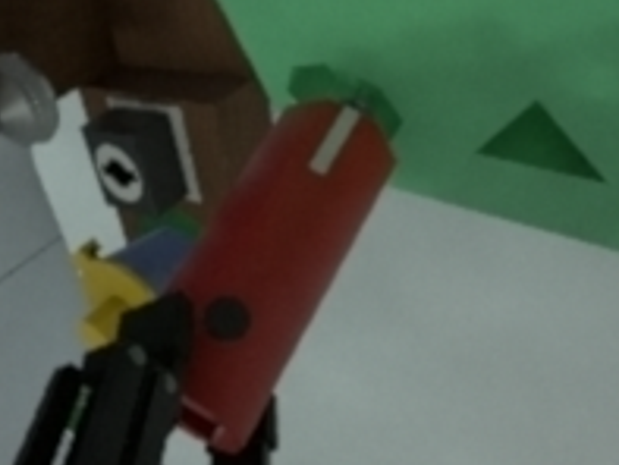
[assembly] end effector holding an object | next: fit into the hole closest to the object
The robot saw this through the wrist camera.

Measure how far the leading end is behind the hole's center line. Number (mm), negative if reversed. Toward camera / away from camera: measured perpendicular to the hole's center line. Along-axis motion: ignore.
-5.6

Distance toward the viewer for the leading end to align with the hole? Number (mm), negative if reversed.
-5.6

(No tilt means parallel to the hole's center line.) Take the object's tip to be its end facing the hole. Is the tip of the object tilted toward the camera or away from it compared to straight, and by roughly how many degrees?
Away from the camera, 14°

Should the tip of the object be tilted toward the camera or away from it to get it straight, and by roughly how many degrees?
Toward the camera, 14°

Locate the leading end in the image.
[356, 110]

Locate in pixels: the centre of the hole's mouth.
[342, 105]

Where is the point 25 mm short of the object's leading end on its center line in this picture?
[319, 172]

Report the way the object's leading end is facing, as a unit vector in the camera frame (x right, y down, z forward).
[0.51, -0.78, 0.35]

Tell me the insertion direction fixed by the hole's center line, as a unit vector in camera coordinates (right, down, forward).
[0.51, -0.85, 0.12]

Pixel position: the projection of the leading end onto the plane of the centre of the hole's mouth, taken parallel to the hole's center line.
[360, 104]

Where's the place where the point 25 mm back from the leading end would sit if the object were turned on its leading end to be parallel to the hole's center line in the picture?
[315, 182]
